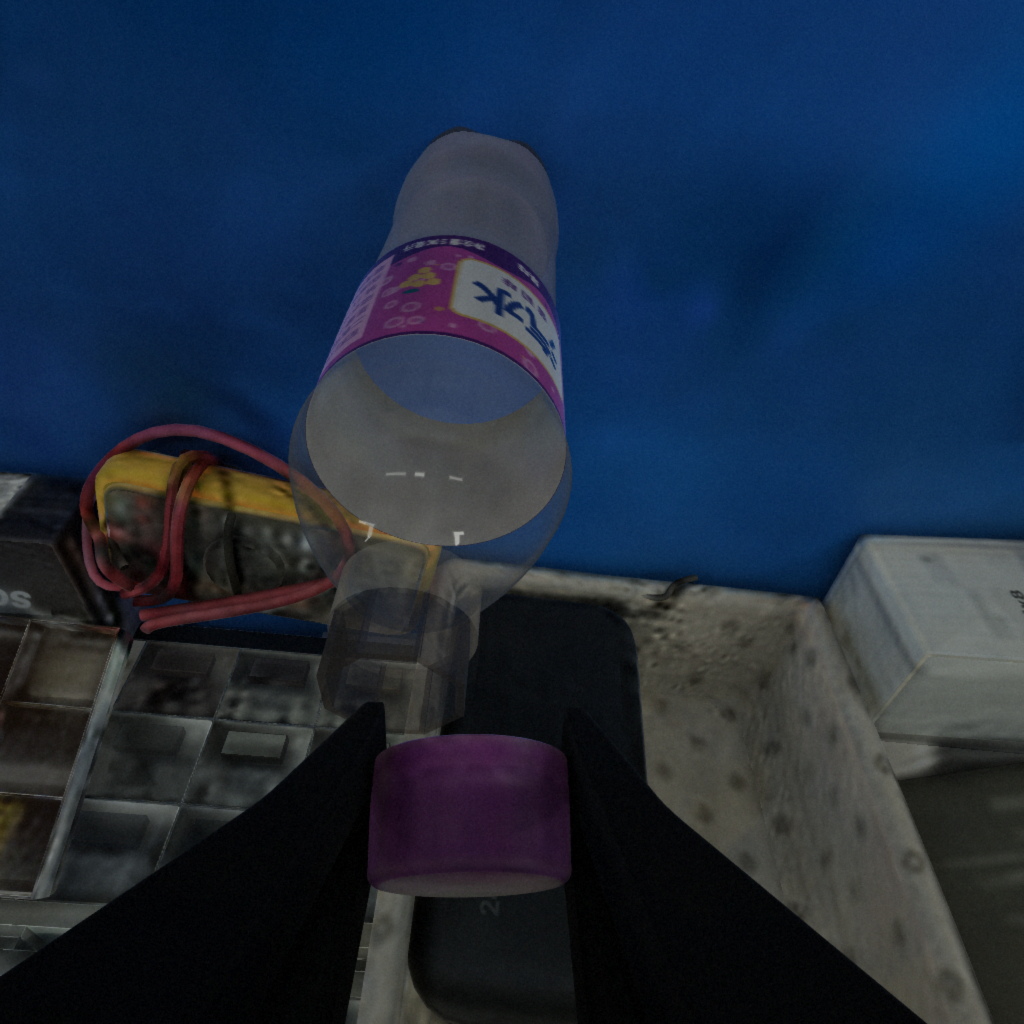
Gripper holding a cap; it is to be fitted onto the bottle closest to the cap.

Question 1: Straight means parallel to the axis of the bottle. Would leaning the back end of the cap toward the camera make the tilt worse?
No
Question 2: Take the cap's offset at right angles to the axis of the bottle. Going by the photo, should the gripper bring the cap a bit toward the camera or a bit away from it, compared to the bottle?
A bit toward the camera, 3 mm.
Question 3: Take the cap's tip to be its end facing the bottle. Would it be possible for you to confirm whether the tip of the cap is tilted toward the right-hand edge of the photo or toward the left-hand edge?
It is tilted toward the left-hand edge.
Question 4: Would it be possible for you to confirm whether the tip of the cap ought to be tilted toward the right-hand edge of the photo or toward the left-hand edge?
It ought to be tilted toward the right-hand edge.
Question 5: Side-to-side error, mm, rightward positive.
14 mm
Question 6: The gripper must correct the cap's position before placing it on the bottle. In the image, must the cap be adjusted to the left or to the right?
To the left
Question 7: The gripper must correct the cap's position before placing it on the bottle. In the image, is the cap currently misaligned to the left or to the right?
To the right
